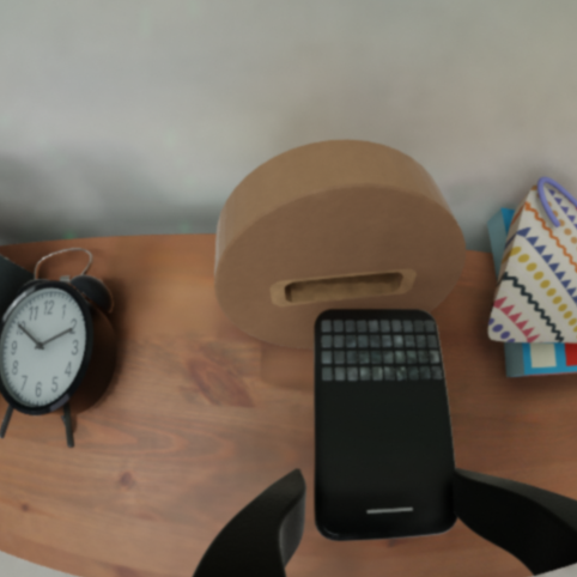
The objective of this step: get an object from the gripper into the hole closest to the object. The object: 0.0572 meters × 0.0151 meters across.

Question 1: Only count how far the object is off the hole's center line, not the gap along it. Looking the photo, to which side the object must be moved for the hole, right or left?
Left
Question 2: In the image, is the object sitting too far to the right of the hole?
Yes
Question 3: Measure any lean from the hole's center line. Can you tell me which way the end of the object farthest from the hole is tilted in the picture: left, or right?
Left
